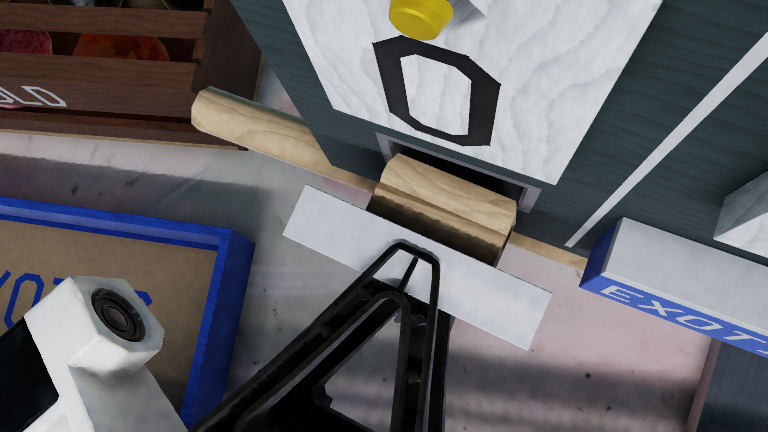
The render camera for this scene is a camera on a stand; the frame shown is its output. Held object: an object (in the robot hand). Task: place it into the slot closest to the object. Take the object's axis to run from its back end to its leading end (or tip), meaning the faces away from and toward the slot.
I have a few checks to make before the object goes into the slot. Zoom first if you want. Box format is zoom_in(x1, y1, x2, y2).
zoom_in(370, 120, 610, 360)
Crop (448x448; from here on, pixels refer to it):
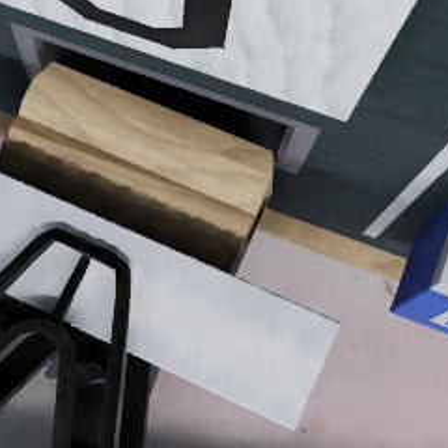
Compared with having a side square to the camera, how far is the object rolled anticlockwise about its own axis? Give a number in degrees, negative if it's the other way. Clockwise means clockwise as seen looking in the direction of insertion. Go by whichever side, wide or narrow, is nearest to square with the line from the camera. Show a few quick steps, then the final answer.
Across its leading end, its midline runs from x=58, y=70 to x=277, y=160
Square to the camera, that would run from x=55, y=66 to x=275, y=163
So it's rolled about 10° anticlockwise
=> 10
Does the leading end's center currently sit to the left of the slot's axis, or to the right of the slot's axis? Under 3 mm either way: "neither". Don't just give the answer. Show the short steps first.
Leading end at x=164, y=114, slot at x=160, y=101
Gap along the axis ≈ 2.6 mm
Pushed straight in, it lands at x=170, y=99
Its miss has a component of 8.9 px to the right
Scale that way ≈ 6.2 px/mm
Offset = 8.9 / 6.2 = 1.4 mm
=> neither
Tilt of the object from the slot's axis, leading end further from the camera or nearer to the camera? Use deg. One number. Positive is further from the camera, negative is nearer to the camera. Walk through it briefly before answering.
If it were straight, the object would be seen about 74° from end-on
It's seen about 81° from end-on
Its back end leans 81 - 74 = 7° further from the camera, so its leading end points nearer to the camera
=> -7
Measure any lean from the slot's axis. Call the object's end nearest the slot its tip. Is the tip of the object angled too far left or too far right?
Too far right
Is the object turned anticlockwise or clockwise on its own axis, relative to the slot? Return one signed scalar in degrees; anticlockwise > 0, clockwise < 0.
3
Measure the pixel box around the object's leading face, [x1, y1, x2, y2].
[48, 57, 277, 169]
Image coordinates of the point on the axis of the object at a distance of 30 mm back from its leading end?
x=87, y=285
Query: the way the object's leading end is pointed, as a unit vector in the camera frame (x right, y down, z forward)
[0.42, -0.91, 0.05]
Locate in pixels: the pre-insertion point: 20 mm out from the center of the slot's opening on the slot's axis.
x=115, y=213
